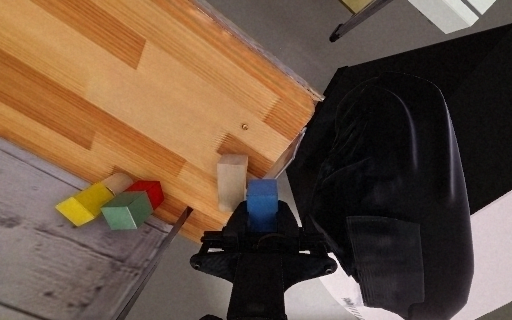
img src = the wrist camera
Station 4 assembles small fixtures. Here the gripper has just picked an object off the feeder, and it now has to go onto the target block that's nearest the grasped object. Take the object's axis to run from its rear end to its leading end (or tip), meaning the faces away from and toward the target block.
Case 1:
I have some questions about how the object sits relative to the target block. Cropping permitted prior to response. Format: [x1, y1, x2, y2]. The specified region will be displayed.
[210, 140, 380, 310]
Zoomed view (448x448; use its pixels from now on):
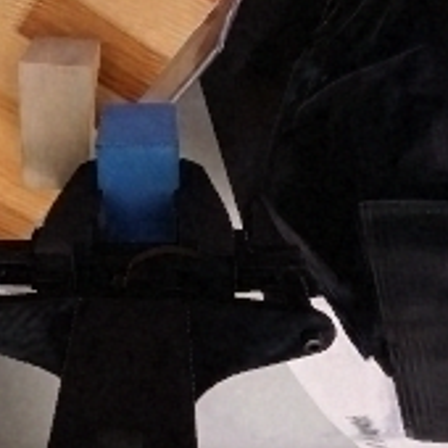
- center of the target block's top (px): [54, 132]
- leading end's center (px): [142, 166]
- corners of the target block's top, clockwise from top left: [17, 61], [93, 67], [88, 194], [21, 188]
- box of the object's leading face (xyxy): [103, 101, 176, 223]
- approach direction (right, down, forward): [0.06, -0.39, 0.92]
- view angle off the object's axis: 37 degrees
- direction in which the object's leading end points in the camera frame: [0.07, -0.38, 0.92]
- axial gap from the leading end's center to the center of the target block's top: 0.8 mm
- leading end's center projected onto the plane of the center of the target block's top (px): [142, 165]
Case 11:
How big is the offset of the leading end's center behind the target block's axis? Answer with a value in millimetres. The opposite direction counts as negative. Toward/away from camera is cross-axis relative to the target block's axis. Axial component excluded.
8.6
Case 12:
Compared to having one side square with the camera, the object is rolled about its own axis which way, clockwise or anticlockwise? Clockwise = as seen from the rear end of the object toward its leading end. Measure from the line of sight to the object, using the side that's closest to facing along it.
anticlockwise
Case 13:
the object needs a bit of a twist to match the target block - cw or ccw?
cw
